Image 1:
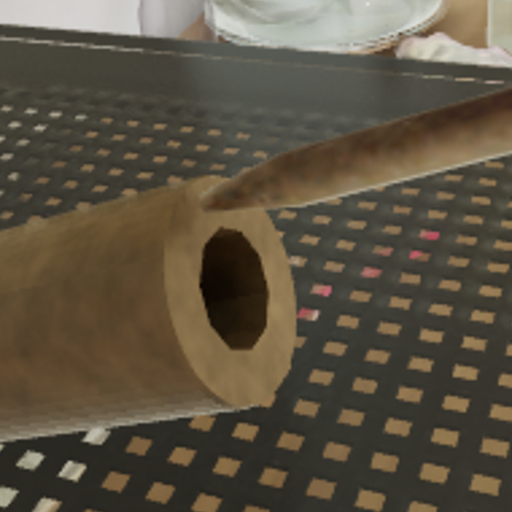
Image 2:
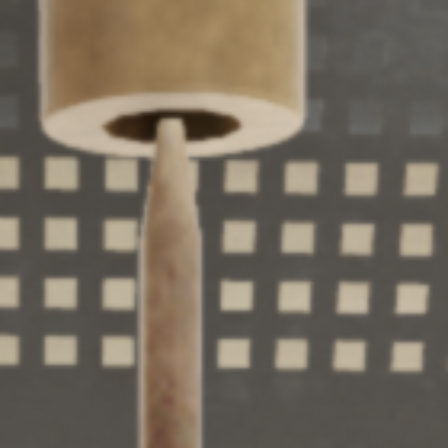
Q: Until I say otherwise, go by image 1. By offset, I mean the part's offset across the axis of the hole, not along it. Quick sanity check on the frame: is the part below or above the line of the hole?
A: Above
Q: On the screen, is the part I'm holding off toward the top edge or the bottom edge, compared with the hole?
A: top
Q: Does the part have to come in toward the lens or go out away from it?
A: out
